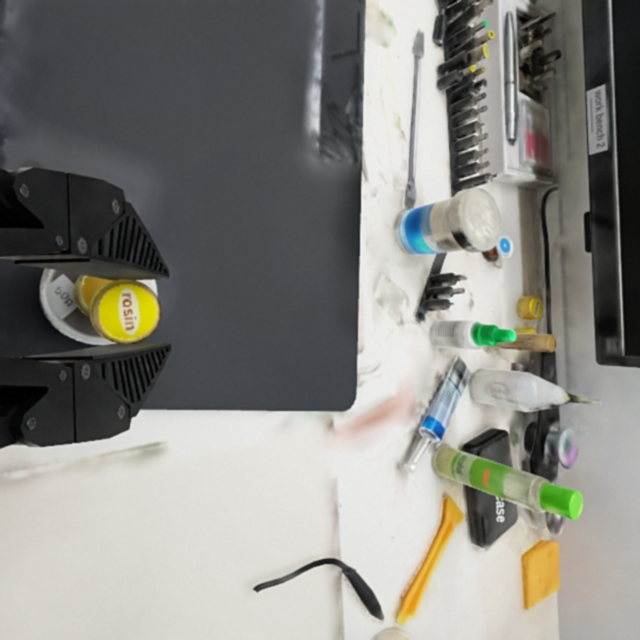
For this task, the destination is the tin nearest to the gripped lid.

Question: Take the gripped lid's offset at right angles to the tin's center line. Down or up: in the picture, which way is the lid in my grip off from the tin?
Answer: down

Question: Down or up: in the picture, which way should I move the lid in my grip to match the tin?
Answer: up

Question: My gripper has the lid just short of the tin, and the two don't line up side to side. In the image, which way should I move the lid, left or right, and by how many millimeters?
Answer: Left, 3 mm
